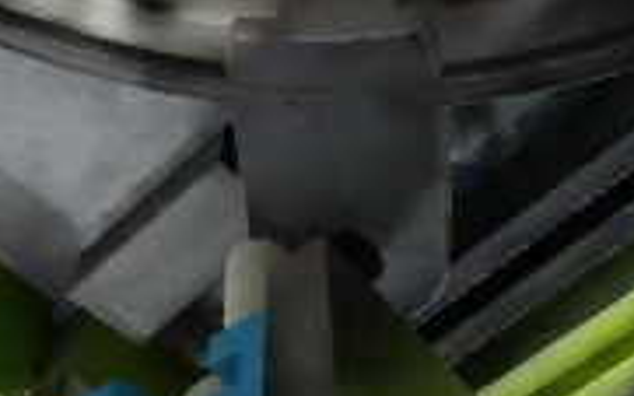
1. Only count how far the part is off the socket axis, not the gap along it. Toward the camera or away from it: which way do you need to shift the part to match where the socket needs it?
Toward
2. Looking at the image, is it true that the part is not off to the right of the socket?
Yes
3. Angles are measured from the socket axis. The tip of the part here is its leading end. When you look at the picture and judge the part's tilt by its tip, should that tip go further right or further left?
The tip should go further right.
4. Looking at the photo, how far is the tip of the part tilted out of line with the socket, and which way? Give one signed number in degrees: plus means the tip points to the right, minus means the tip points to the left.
-7°
